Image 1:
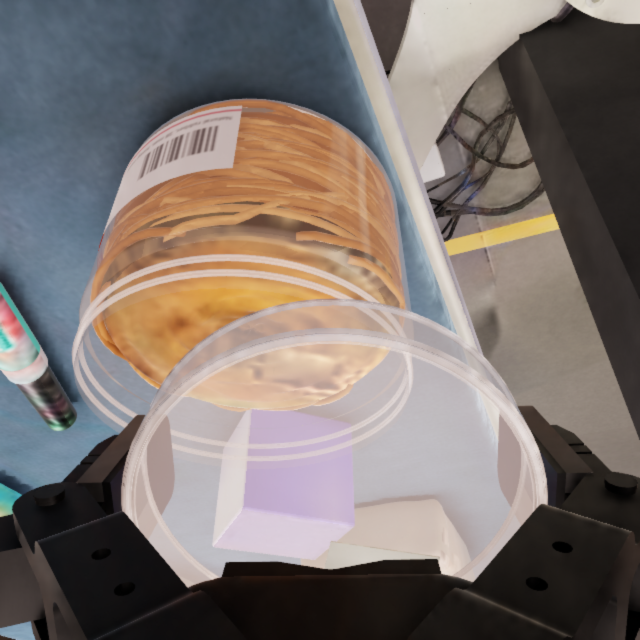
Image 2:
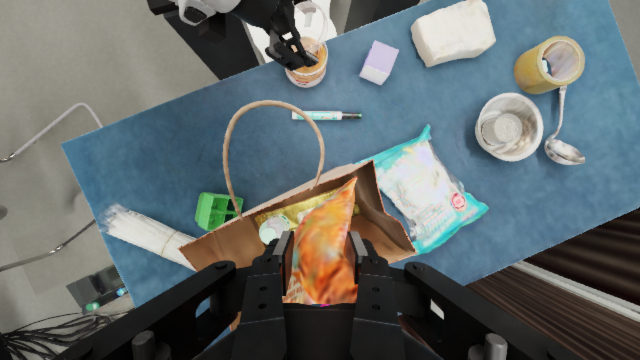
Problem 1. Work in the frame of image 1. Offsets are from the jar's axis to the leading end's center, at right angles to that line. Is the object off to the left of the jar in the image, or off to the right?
It's off to the right.
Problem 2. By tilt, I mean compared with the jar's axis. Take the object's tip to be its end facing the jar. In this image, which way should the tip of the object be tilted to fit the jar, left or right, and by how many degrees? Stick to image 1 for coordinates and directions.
Left, 2.6 degrees
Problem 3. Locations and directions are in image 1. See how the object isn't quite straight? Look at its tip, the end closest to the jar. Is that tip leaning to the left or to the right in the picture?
Right
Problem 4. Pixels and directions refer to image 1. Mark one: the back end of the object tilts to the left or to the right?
left
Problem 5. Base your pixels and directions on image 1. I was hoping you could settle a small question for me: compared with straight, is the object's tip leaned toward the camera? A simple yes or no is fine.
No
